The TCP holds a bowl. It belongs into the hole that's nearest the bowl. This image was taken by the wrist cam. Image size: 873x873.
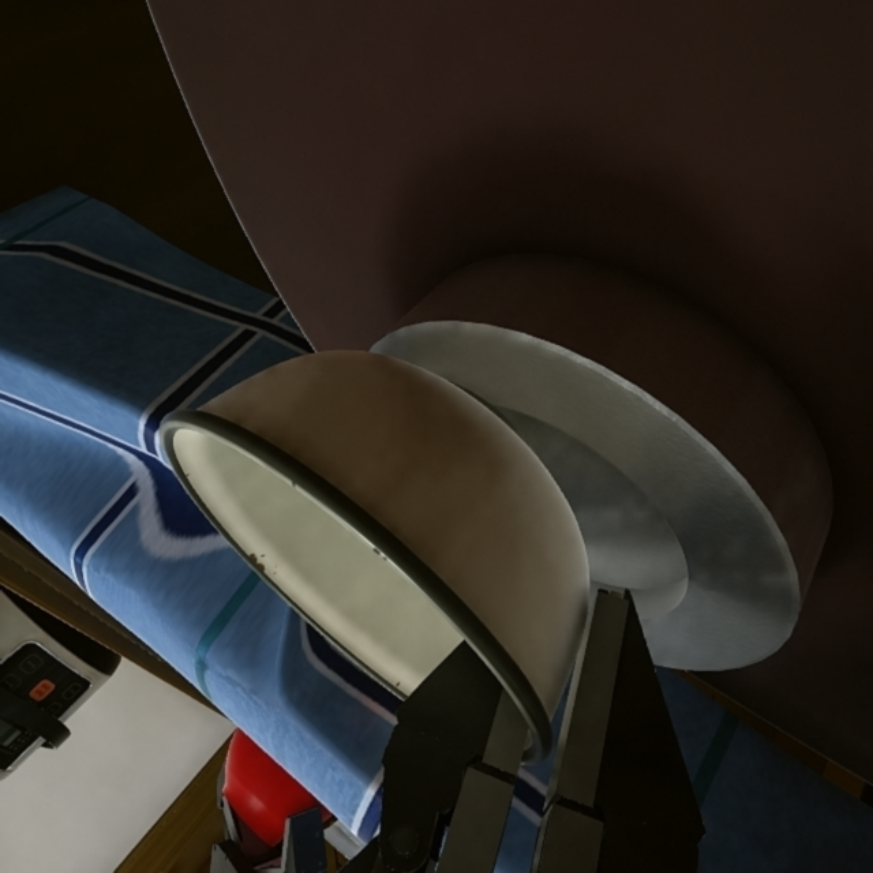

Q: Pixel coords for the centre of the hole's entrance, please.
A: (533, 519)

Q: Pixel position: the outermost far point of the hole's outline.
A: (491, 560)

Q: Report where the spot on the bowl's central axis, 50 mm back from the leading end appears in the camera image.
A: (337, 600)

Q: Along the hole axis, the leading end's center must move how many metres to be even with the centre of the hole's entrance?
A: 0.0013 m

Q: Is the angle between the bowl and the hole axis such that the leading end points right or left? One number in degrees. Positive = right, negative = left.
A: 1.0

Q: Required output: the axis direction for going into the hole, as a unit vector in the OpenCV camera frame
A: [0.58, -0.66, 0.48]

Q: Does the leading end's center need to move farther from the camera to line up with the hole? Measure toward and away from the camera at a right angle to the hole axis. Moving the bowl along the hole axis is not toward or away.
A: Yes

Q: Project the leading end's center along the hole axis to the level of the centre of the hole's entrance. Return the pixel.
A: (466, 449)

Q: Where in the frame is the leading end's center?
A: (464, 452)
